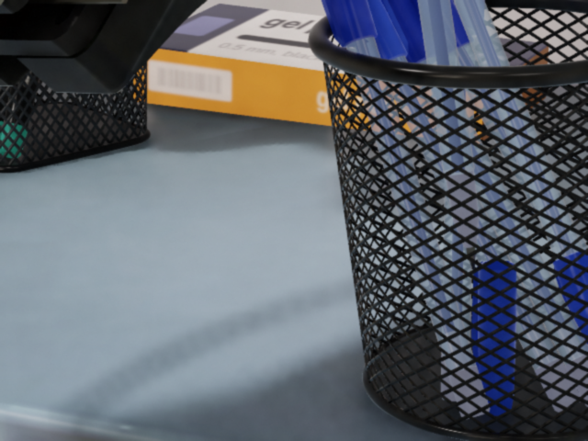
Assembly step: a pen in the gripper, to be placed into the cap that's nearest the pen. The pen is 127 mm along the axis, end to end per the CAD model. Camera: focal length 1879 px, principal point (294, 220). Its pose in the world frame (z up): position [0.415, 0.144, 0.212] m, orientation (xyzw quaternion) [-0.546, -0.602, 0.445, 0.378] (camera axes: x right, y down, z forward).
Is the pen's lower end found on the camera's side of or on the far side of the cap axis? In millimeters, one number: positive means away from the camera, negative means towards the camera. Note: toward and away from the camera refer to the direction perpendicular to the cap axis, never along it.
-7.3
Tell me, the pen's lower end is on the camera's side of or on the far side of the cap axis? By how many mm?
Camera's side, 7.3 mm
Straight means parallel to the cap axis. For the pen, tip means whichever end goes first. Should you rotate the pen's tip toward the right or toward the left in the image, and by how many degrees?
Toward the left, 8°
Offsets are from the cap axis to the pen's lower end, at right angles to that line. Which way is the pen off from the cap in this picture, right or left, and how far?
Left, 5.8 mm
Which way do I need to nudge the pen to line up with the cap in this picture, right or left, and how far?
Right, 5.8 mm
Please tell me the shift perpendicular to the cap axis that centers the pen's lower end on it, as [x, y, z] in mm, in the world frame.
[-7.5, 5.7, 0.0]
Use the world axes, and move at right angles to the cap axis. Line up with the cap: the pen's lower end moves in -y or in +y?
+y
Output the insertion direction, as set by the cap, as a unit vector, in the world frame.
[0.00, 0.00, -1.00]
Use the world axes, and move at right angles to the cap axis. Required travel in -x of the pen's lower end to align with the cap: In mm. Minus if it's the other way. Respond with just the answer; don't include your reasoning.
7.5
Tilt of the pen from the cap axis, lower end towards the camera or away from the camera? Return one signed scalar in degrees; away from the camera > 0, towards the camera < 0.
-3
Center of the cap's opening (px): (497, 265)
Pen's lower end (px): (473, 269)
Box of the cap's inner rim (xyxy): [482, 260, 513, 270]
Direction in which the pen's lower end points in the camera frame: [0.16, 0.95, 0.26]
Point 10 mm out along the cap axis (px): (497, 227)
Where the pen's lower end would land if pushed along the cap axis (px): (473, 275)
